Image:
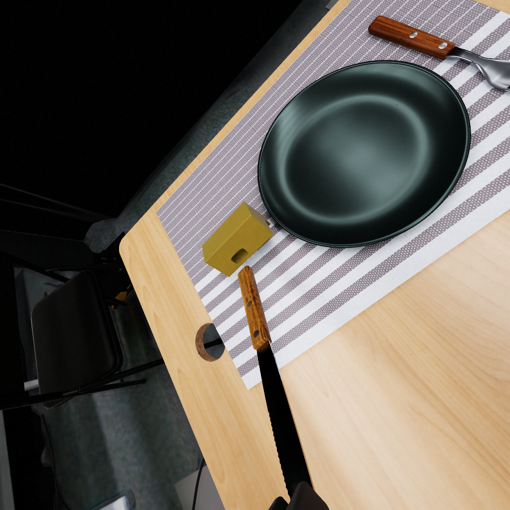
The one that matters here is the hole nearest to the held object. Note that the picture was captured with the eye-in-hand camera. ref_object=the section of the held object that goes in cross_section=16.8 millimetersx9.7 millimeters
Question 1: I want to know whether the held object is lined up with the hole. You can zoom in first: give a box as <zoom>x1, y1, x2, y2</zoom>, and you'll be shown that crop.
<zoom>180, 210, 280, 310</zoom>
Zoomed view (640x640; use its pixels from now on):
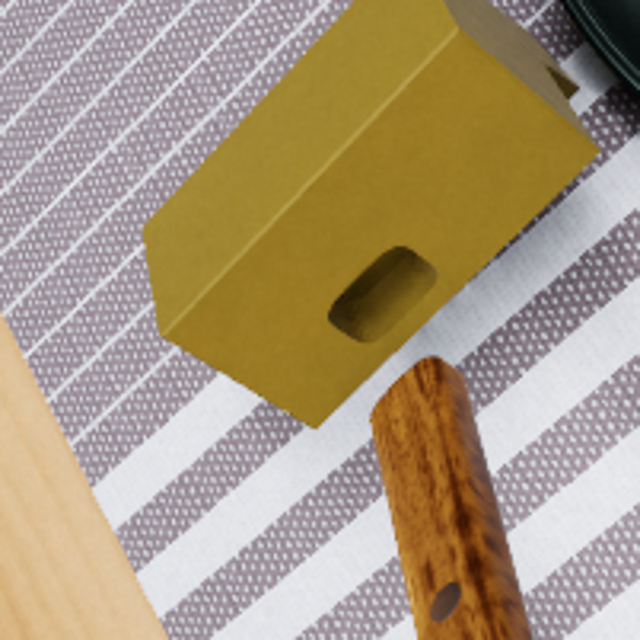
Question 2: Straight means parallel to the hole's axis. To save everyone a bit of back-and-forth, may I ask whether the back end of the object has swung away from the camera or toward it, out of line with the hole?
Toward
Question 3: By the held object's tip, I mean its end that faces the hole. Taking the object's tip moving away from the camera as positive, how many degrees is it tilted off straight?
6°
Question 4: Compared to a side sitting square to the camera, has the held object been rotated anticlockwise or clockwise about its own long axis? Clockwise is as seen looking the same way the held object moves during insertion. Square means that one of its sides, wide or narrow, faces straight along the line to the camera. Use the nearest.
anticlockwise
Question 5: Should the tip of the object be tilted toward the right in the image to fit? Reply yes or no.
no
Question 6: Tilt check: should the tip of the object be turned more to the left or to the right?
left
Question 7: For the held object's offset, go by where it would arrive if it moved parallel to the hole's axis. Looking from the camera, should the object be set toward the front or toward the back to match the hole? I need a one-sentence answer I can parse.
It should be set toward the front.
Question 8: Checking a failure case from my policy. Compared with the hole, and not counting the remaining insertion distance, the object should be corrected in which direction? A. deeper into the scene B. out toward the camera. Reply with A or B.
B
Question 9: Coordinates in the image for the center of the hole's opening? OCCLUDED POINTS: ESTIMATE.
[382, 295]
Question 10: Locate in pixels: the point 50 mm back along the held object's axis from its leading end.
[464, 584]
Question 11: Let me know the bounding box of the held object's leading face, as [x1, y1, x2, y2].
[374, 353, 453, 424]
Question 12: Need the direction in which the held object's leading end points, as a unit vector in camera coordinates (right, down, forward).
[-0.18, -0.49, 0.86]
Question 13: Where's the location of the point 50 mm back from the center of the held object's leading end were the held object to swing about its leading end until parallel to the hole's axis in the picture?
[494, 603]
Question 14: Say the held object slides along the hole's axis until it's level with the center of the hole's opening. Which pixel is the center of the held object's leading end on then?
[390, 325]
